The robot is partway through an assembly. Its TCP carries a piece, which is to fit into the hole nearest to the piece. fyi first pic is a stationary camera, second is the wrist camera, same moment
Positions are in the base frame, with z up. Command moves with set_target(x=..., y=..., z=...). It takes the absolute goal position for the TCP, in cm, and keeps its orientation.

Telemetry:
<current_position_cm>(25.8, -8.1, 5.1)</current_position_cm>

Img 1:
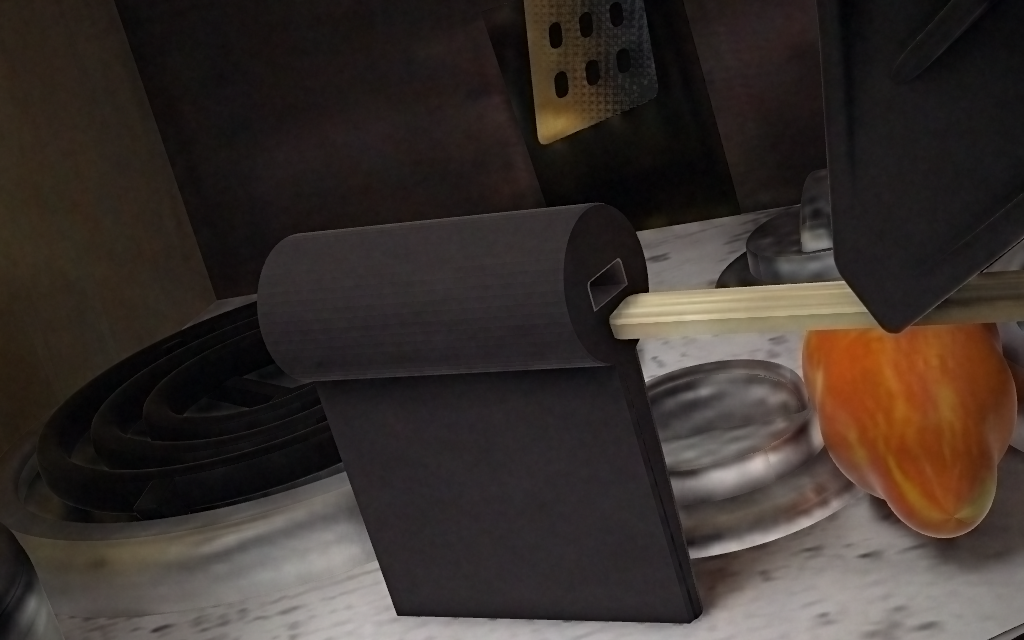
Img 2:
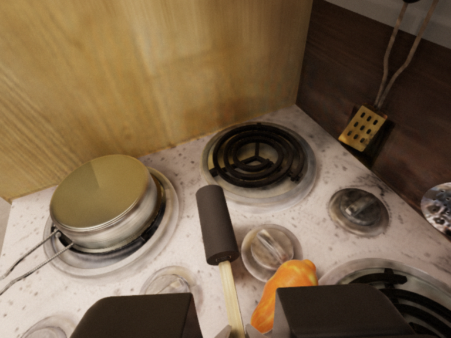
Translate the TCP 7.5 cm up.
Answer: set_target(x=25.8, y=-8.1, z=12.6)
